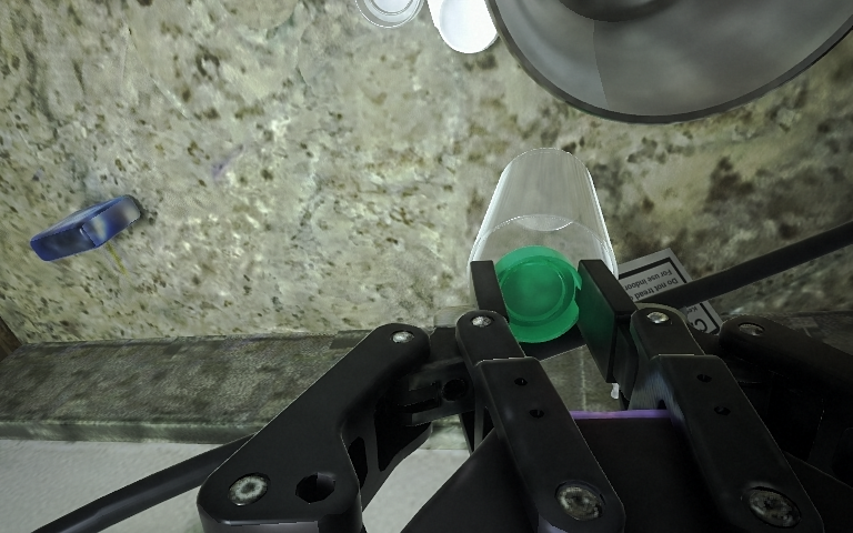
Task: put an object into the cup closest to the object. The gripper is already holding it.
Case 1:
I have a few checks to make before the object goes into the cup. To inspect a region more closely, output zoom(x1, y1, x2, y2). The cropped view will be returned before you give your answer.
zoom(400, 80, 680, 360)
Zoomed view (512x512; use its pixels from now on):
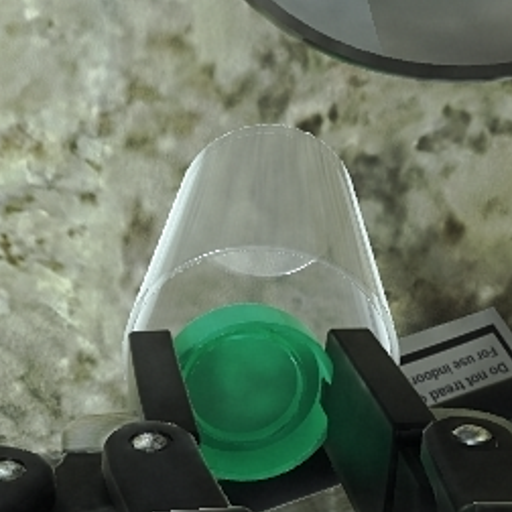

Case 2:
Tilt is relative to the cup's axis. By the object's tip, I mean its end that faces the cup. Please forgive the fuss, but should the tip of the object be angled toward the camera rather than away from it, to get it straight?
Yes

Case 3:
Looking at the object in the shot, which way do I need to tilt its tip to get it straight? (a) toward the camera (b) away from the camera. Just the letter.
a

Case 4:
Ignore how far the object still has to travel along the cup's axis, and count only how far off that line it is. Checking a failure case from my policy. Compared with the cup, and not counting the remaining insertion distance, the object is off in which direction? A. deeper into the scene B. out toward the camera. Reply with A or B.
B

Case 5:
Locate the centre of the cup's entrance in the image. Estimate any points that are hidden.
(256, 366)

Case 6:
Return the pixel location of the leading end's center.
(240, 380)

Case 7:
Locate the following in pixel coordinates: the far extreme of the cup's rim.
(249, 466)

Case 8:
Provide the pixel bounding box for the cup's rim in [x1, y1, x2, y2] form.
[129, 251, 390, 466]

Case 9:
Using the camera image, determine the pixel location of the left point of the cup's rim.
(128, 357)

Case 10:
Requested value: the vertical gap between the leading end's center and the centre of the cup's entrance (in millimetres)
16

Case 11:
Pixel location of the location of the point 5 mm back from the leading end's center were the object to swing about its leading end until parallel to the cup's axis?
(239, 397)

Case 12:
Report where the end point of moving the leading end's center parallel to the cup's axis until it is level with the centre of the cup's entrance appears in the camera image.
(244, 332)
